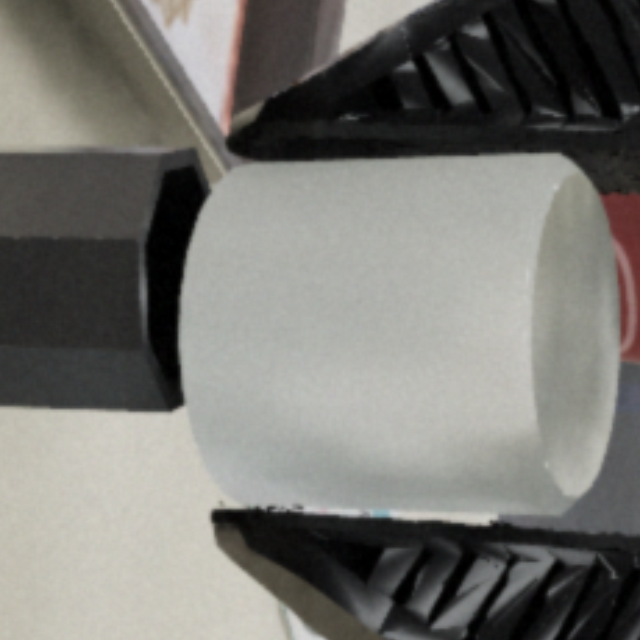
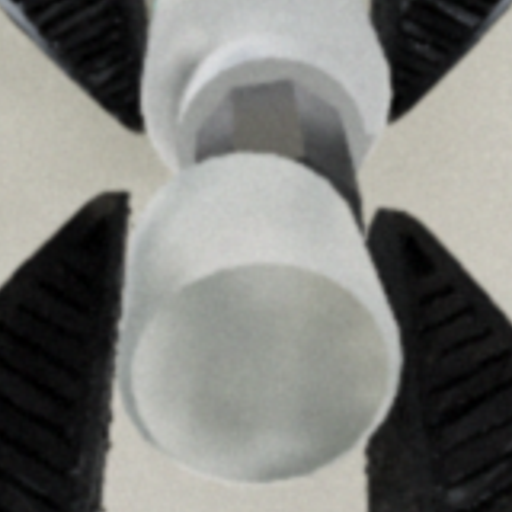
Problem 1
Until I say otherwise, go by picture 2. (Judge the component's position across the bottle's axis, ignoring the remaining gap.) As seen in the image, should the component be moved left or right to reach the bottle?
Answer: Right

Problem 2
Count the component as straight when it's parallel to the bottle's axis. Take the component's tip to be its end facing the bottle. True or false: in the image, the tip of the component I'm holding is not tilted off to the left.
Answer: False

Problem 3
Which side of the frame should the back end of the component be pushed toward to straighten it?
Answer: Left

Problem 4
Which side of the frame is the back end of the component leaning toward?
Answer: Right

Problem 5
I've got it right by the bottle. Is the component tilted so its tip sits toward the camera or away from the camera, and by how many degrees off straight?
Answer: Tip away from the camera, 8°

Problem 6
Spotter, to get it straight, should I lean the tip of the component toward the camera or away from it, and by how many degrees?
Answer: Toward the camera, 8°
